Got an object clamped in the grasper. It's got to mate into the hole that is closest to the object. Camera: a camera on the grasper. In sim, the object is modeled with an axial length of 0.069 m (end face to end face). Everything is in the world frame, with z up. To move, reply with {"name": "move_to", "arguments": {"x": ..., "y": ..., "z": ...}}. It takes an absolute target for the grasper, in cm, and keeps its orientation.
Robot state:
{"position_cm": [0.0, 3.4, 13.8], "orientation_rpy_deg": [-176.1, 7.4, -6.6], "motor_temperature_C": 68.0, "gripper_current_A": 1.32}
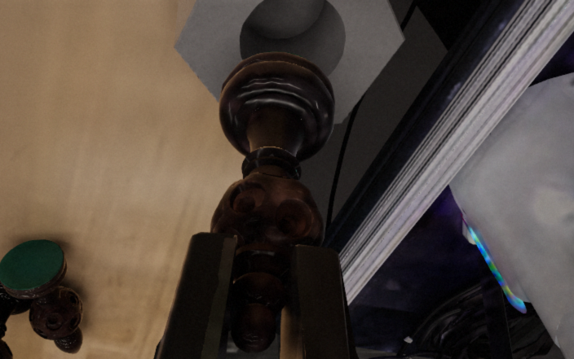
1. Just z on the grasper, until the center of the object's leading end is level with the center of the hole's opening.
{"name": "move_to", "arguments": {"x": 0.0, "y": 3.4, "z": 10.7}}

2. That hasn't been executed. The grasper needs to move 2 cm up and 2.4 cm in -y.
{"name": "move_to", "arguments": {"x": 0.0, "y": 1.0, "z": 15.8}}
